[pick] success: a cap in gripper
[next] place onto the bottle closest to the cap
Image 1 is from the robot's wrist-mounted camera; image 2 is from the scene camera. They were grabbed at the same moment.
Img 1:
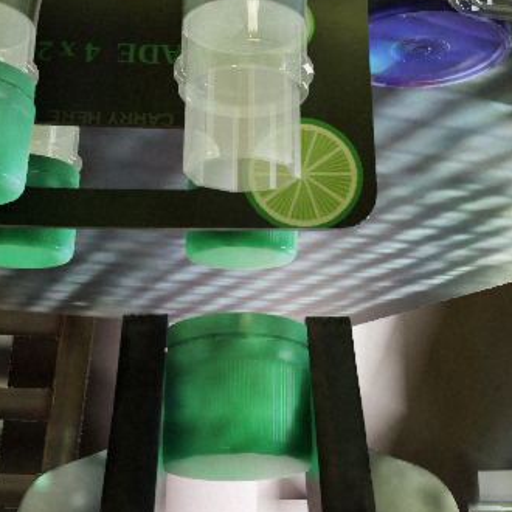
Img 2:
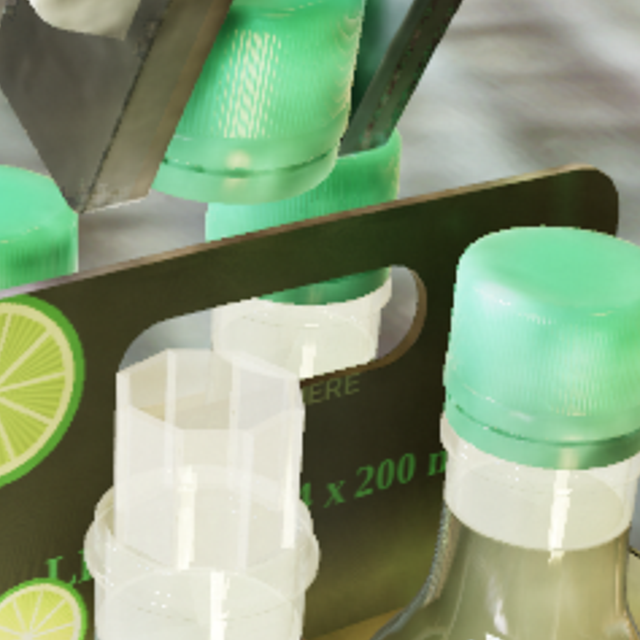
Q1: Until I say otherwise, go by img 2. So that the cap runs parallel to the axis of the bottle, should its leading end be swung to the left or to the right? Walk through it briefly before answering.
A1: Leading end at (213, 140)
10 mm back along its center line: (225, 53)
If it were straight, that would be at (217, 46)
The difference has a component of 8.5 px to the right
At about 10.04 px/mm, that's 8.5 / 10.04 = 0.8 mm
Its back end leans asin(0.8 / 10) = 5° that way, so its leading end points to the left
=> Right
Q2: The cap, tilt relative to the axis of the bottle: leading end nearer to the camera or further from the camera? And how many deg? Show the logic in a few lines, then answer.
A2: If it were straight, the cap would be seen about 68° from end-on
It's seen about 61° from end-on
Its back end leans 68 - 61 = 7° nearer to the camera, so its leading end points further from the camera
=> Further, 7°
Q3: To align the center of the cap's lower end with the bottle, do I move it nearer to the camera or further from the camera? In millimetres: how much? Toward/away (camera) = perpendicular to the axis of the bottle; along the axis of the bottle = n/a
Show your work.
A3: Img 2: leading end at (213, 140), bottle at (209, 391)
Img 1: leading end at (237, 337), bottle at (242, 174)
Let g be the gap along the axis, d the offset away from img 2's camera, and s the offset to the right in img 2
s ≈ -0.8 mm
In img 2 it looks 25.6 mm out along the axis: 0.88 g + 0.47 d = 25.6
In img 1 it looks -0.5 mm across the axis (right is positive): -0.58 d - 0.81 s = -0.5
Solving: g = 28.0 mm, d = 2.0 mm
=> Nearer, 2.0 mm
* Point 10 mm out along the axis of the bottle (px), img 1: (241, 229)
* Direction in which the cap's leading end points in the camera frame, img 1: [-0.01, -0.84, 0.54]
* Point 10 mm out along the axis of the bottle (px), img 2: (213, 306)
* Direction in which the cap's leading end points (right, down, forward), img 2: [-0.13, 0.81, 0.57]
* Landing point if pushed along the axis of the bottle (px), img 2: (202, 382)
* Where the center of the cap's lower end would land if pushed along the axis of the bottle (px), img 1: (239, 178)
